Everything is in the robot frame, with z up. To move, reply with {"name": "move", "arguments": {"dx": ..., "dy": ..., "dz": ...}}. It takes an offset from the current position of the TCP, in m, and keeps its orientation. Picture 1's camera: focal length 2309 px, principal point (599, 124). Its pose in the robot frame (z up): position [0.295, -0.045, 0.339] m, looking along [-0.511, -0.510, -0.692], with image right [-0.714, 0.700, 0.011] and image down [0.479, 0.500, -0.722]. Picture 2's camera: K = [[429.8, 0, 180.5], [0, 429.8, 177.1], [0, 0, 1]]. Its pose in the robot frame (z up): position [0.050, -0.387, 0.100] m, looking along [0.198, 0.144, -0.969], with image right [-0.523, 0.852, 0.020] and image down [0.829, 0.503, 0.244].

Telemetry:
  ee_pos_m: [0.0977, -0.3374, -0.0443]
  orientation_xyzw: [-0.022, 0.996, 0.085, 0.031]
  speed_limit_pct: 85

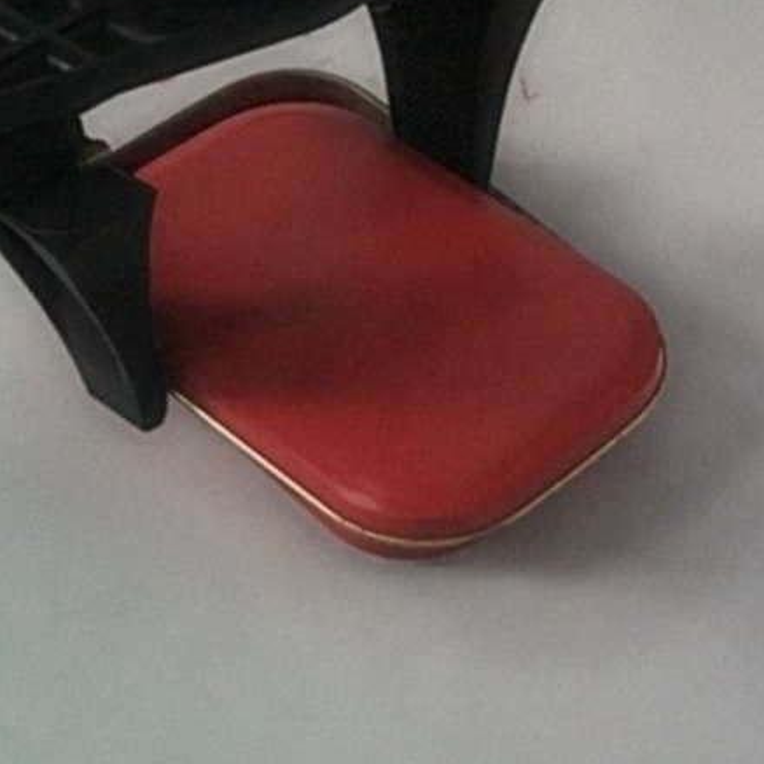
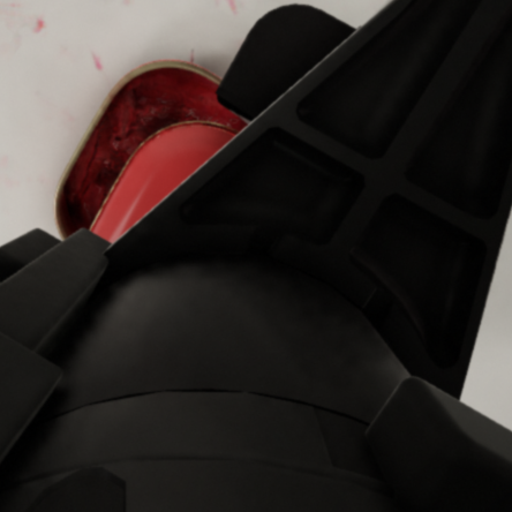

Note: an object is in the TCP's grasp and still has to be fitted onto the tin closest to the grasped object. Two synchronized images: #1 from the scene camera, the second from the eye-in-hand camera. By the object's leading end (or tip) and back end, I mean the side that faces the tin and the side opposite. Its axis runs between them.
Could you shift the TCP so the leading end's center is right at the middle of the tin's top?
{"name": "move", "arguments": {"dx": -0.0119, "dy": -0.0189, "dz": -0.0071}}

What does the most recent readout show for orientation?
[-0.022, 0.996, 0.085, 0.031]

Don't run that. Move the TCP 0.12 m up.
{"name": "move", "arguments": {"dx": 0.0000, "dy": 0.0000, "dz": 0.1200}}
